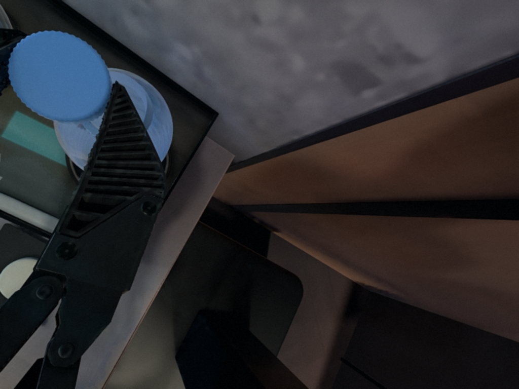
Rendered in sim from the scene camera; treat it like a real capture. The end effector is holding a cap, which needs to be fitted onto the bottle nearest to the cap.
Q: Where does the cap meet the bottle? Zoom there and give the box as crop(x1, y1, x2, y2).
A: crop(0, 0, 220, 220)
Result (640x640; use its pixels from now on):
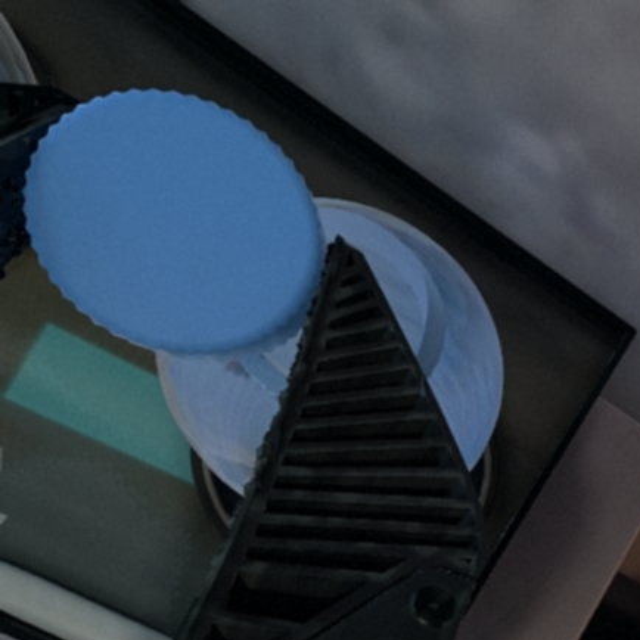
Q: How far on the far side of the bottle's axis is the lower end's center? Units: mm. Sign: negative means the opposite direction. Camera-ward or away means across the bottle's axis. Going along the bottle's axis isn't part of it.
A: 6
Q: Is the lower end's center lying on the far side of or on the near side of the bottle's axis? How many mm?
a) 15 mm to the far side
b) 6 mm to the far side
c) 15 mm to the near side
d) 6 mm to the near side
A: b
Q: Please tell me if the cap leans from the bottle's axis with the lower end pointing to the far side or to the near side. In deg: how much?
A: Far side, 10 deg
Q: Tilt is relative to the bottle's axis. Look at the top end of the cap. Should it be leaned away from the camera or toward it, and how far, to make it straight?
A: Away from the camera, 10 degrees
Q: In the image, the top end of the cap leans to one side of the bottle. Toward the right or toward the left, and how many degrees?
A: Toward the left, 4°
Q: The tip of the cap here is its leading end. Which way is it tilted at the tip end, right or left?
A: right
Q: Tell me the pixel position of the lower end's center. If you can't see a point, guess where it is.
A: (201, 246)
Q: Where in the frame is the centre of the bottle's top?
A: (336, 293)
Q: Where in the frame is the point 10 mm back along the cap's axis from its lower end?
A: (186, 230)
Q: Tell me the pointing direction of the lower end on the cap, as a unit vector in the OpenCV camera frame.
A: [-0.39, -0.14, 0.91]
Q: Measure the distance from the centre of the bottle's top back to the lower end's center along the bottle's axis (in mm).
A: 6 mm
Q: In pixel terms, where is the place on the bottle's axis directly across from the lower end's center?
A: (335, 278)
